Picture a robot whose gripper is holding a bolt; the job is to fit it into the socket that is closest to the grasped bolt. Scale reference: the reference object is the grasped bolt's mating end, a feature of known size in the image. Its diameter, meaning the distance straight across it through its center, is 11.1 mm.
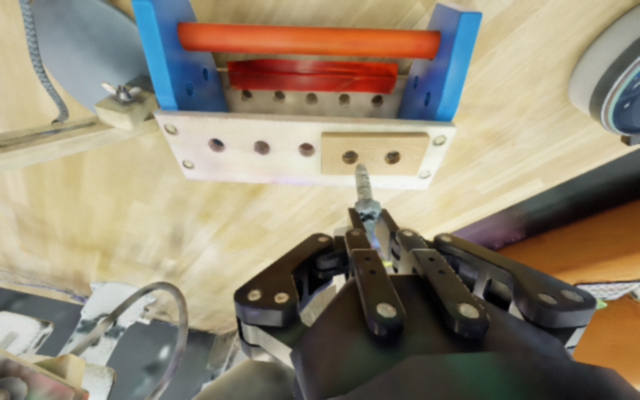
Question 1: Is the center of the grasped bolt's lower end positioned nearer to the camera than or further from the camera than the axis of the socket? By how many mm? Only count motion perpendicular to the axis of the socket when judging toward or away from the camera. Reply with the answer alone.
4.6 mm further

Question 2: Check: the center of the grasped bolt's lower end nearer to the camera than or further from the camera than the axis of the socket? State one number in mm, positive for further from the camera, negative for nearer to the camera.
+4.6

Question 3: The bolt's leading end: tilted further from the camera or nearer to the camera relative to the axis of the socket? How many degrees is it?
6.3° nearer

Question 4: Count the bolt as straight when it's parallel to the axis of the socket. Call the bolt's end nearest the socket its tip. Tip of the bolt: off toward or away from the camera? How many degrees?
Toward, 6.3°

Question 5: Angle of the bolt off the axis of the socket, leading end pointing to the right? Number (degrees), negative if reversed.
-0.3

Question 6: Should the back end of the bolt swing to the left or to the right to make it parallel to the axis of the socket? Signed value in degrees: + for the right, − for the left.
-0.3

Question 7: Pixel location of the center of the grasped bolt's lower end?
(360, 166)

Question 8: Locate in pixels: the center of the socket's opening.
(350, 157)

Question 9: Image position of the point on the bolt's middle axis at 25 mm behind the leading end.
(363, 189)

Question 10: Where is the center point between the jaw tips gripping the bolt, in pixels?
(365, 220)

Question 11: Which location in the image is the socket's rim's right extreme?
(358, 156)

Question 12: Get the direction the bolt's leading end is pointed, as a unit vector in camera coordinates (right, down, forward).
[0.01, -0.79, 0.61]

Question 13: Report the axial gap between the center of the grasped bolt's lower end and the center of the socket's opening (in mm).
8.3

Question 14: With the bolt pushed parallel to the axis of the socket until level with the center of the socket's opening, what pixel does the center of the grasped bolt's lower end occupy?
(359, 160)

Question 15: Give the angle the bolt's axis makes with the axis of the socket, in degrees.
6.3
